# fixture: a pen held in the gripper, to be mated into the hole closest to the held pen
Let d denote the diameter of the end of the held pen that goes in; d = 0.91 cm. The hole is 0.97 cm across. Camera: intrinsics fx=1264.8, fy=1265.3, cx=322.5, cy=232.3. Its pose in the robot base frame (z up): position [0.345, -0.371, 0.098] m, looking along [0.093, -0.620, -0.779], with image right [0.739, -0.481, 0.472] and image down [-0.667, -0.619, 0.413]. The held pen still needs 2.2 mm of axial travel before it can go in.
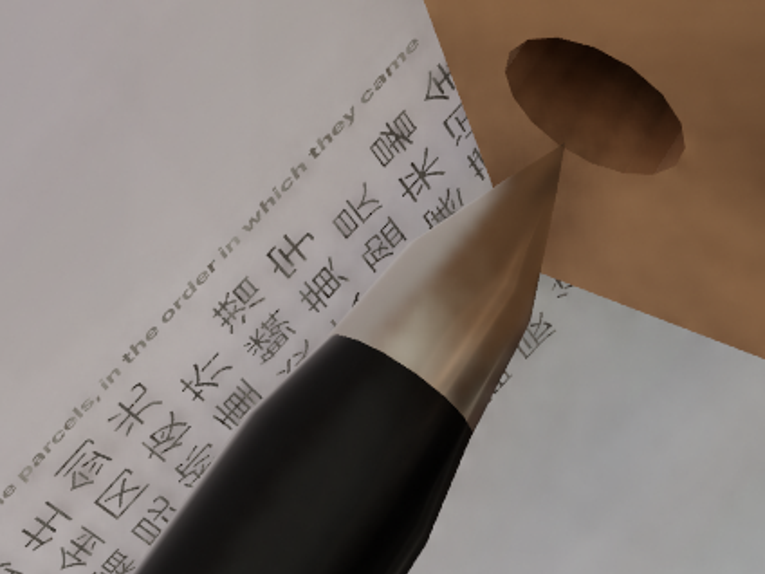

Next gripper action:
It's lined up and straight, so push it straight in.
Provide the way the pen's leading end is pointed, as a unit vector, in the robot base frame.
[0.96, 0.02, -0.29]
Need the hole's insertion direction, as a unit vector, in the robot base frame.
[0.95, 0.00, -0.31]
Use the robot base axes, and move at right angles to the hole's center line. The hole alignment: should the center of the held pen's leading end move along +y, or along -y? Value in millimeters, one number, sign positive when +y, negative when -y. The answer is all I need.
0.2
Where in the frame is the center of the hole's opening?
(592, 108)
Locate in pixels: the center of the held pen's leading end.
(565, 142)
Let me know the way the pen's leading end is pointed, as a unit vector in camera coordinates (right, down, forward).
[0.57, -0.77, 0.30]
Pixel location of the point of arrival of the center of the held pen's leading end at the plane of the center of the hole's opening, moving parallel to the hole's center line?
(586, 110)
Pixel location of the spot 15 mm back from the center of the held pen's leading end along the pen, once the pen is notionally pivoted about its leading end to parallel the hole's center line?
(402, 388)
